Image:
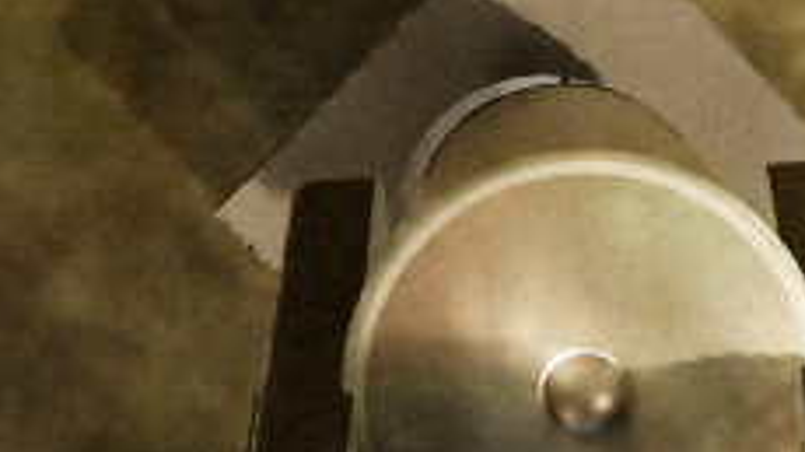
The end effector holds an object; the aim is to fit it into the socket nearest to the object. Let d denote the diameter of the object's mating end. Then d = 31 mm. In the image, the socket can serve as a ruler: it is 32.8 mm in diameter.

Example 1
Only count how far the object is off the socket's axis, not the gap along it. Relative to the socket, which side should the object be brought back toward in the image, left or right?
Left
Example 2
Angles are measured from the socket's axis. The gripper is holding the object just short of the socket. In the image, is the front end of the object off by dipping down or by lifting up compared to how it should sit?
up
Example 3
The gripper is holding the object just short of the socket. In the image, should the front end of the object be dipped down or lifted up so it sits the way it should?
down
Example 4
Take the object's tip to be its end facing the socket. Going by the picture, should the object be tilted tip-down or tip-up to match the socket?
tip-down
